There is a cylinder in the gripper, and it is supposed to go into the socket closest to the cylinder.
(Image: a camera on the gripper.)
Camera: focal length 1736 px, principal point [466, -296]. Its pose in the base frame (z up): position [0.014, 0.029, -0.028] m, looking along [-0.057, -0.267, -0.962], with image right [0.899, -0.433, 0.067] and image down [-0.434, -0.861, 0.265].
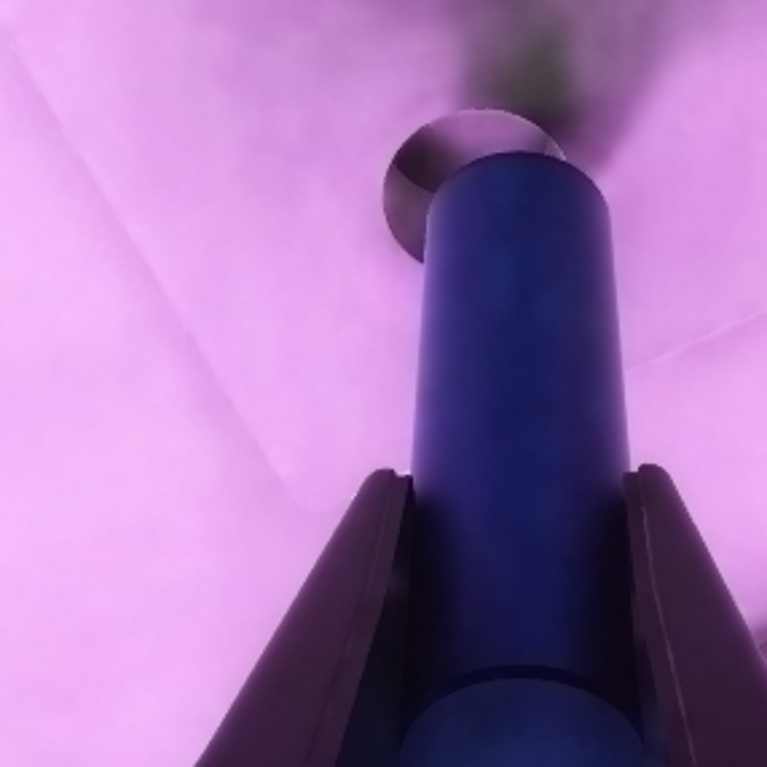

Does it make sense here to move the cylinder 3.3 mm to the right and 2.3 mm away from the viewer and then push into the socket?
No. That move goes the wrong way. Tilt the cylinder's rear end 6.1° to the right and 6.4° toward the viewer, pivoting on its leading end. Move the cylinder 3.3 mm to the left and 2.3 mm away from the viewer. Then guide it straight in.

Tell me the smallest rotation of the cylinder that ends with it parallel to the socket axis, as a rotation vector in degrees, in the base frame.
[-4, 8, 0]

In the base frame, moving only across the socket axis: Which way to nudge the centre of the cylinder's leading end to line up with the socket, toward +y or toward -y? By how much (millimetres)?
-y, 1.2 mm

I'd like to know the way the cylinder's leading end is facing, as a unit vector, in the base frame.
[0.14, 0.07, -0.99]

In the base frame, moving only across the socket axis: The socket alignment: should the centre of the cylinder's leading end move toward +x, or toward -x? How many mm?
-x, 3.8 mm

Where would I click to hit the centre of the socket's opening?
[477, 194]

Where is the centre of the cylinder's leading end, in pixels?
[518, 223]

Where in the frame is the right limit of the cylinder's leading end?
[610, 214]

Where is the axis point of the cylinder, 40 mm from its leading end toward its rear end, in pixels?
[521, 627]

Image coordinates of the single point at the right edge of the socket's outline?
[570, 179]

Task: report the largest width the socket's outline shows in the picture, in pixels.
187 px

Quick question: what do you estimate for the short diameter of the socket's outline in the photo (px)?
165 px

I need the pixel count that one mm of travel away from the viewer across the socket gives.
9.6

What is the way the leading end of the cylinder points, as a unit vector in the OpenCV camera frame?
[0.02, -0.38, 0.92]

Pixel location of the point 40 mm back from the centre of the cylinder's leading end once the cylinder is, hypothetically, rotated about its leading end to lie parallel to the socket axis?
[578, 566]

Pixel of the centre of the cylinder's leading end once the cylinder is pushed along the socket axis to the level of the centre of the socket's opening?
[509, 167]
